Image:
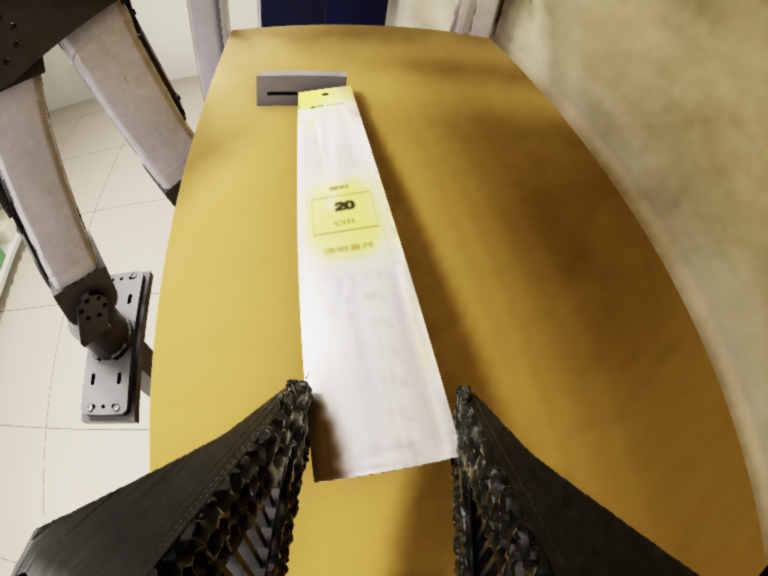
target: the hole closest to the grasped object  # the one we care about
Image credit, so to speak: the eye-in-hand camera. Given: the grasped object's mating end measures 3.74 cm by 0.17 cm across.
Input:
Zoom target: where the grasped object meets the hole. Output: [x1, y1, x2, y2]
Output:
[240, 20, 410, 190]
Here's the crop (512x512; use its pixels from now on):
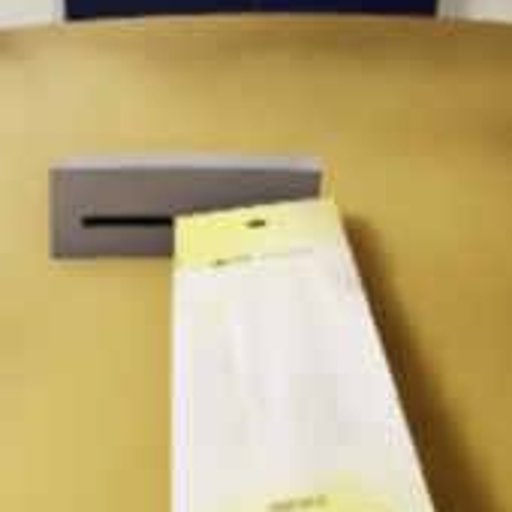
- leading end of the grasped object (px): (254, 209)
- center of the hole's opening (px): (160, 221)
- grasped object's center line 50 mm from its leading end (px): (266, 289)
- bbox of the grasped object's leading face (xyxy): [175, 197, 333, 222]
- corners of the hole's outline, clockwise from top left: (81, 216), (241, 216), (240, 227), (81, 227)
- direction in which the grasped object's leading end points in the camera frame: [-0.17, -0.75, 0.64]
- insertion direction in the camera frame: [-0.09, -0.65, 0.75]

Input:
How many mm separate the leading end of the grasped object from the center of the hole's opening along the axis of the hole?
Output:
Can't tell exactly from nearly end-on: roughly 0 to 7 mm. A side view would settle it.
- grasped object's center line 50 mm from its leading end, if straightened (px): (240, 257)
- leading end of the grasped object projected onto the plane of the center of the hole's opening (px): (254, 207)

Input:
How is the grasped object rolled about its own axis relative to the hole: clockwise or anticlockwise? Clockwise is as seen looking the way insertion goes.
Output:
anticlockwise

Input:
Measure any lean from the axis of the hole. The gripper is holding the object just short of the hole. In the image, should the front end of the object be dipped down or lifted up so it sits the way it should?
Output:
down

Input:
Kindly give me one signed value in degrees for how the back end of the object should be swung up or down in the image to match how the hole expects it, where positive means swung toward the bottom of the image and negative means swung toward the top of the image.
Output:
-8°

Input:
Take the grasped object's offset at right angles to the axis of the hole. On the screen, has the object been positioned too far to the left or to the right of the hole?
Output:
It has been positioned too far to the right.

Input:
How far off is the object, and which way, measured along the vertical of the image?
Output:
1.5 mm toward the top
